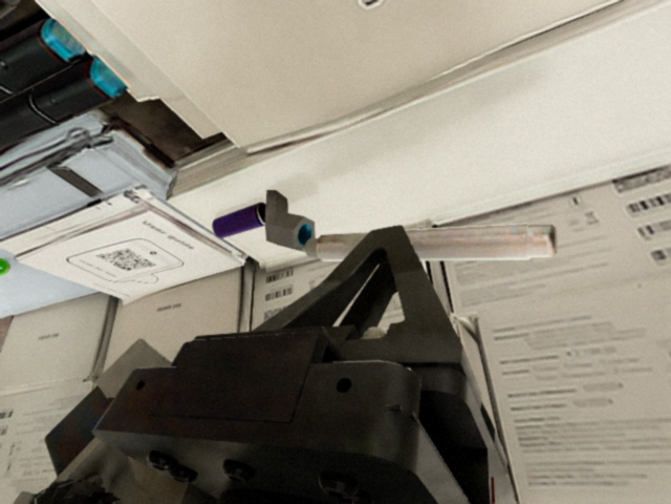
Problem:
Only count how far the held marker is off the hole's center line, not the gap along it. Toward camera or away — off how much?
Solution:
2 mm toward the camera.
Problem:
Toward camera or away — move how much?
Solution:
2 mm away from the camera.
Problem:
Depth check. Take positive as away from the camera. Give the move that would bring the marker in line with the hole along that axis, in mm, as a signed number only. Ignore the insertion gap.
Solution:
+2
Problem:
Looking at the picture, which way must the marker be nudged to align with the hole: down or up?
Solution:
Up
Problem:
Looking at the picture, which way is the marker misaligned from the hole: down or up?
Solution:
Down
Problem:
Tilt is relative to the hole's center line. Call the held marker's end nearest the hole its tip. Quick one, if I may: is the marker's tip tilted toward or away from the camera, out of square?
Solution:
Away
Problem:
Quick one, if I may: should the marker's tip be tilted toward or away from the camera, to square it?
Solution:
Toward
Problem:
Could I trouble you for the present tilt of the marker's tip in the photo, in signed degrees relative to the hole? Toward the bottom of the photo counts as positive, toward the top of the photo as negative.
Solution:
+12°
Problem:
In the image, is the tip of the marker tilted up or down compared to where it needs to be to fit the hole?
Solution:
down
